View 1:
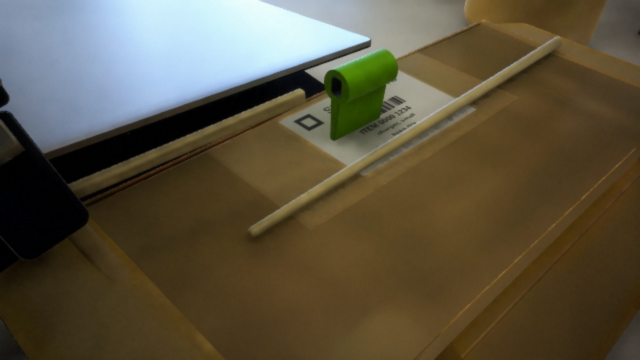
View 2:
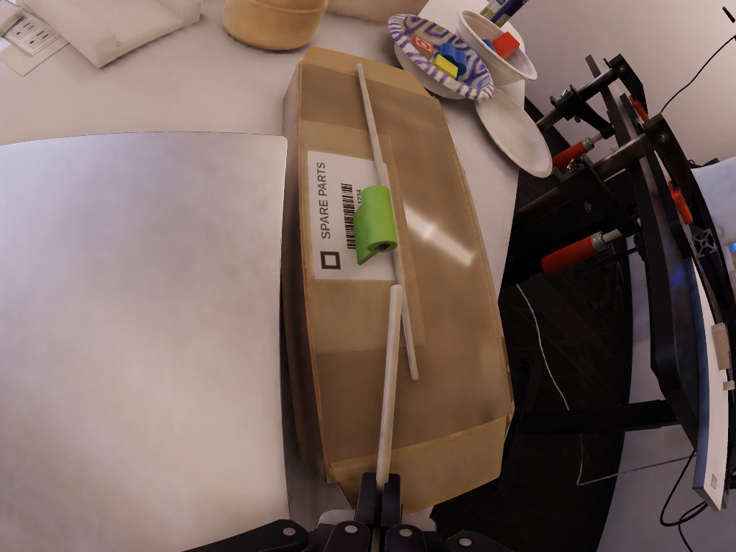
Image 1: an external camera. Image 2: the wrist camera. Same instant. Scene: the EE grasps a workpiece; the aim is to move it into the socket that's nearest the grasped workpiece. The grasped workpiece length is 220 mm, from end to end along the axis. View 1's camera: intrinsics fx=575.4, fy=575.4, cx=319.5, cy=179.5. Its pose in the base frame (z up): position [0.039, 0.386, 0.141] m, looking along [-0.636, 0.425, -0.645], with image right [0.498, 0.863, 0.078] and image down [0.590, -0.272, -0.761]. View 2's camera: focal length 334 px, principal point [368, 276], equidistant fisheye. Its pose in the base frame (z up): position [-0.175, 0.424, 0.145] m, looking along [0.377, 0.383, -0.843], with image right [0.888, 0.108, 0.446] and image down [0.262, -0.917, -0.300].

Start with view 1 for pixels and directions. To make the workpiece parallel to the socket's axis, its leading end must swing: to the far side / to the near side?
Far side
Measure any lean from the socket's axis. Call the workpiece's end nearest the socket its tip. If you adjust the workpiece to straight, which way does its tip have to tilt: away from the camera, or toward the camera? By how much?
Away from the camera, 10 degrees
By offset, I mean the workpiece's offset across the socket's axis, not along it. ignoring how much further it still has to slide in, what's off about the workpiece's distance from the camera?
it's too close
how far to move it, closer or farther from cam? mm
farther, 4.2 mm
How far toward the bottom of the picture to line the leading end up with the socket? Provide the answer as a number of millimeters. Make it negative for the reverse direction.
2.0
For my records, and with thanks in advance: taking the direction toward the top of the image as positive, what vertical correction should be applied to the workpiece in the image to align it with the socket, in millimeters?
-2.0 mm
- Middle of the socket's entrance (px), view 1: [336, 87]
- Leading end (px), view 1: [303, 95]
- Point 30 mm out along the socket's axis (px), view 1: [275, 113]
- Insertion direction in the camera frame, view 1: [0.72, -0.40, 0.56]
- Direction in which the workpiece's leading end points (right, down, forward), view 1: [0.82, -0.40, 0.41]
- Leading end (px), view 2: [396, 286]
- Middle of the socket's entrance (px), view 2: [382, 247]
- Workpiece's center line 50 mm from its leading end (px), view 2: [388, 407]
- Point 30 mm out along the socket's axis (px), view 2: [390, 313]
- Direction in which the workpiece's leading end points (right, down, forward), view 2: [0.07, -0.96, 0.26]
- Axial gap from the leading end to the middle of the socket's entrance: 19.1 mm
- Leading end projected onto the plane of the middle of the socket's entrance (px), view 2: [390, 243]
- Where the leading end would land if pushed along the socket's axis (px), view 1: [340, 79]
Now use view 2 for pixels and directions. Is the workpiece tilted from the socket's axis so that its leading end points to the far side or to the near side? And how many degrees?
Near side, 1 deg
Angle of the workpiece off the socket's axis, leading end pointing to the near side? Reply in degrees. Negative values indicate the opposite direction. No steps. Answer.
1
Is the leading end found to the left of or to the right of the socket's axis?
Right
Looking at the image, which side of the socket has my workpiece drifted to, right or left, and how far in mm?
Right, 3.9 mm
